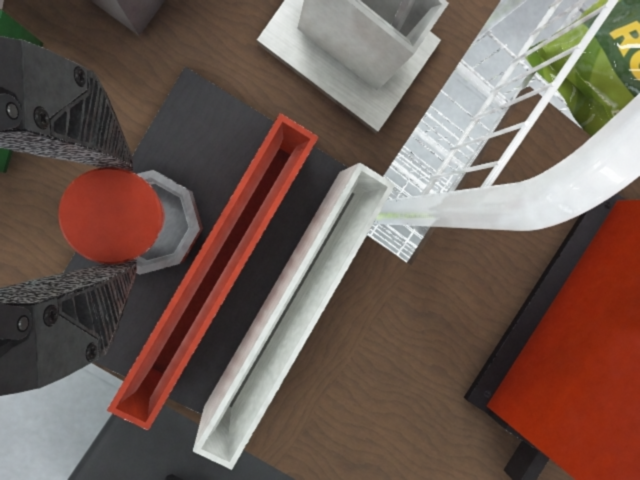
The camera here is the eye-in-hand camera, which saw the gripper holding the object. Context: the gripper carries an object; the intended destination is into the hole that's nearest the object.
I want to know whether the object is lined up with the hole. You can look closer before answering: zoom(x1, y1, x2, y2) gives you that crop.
zoom(50, 100, 230, 280)
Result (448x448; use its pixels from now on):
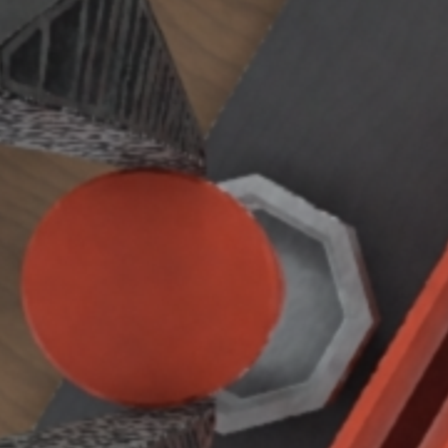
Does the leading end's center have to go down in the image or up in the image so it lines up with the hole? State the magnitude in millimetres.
Down, 4 mm
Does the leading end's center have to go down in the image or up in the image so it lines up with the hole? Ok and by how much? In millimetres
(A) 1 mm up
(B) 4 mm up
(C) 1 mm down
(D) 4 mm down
D
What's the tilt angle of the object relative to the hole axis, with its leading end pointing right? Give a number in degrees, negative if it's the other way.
-1
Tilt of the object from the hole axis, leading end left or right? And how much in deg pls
Left, 1°
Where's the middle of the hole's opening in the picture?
[239, 304]
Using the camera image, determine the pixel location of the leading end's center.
[200, 287]
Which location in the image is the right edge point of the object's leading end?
[286, 287]
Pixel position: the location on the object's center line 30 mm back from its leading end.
[156, 288]
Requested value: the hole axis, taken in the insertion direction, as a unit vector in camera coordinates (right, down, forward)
[-0.15, -0.06, 0.99]
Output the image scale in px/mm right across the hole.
4.7
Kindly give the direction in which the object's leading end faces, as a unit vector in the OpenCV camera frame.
[-0.17, -0.06, 0.98]
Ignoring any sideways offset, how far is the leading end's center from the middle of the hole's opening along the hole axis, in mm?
Unclear when looking along the axis: probably 22 to 50 mm. A side view would settle it.
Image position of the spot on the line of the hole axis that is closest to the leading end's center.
[202, 307]
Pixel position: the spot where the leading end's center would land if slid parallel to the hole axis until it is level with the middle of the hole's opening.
[237, 286]
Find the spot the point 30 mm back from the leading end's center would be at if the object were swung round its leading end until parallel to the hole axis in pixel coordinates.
[152, 288]
